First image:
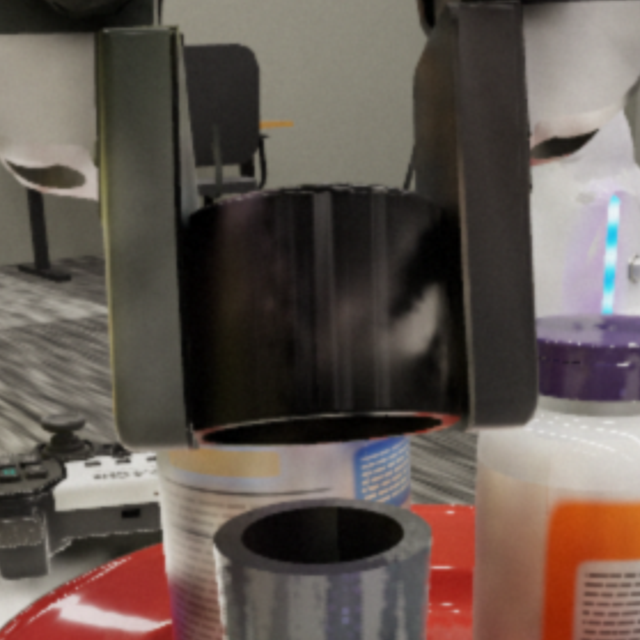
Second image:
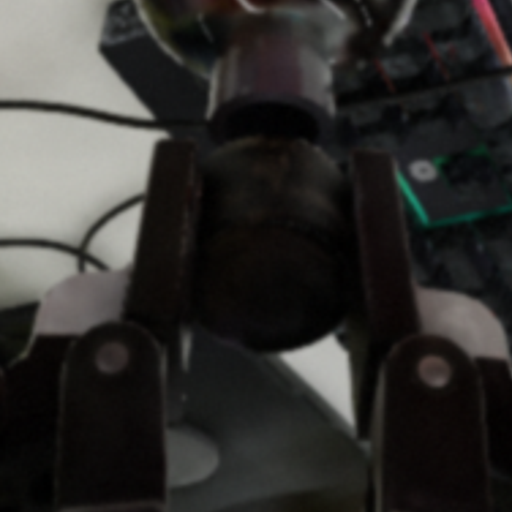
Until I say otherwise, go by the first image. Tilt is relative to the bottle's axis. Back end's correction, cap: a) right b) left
a
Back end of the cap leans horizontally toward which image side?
Left
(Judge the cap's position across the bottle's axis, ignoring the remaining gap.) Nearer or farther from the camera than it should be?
nearer
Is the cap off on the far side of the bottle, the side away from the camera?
No
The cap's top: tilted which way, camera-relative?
Away from the camera.
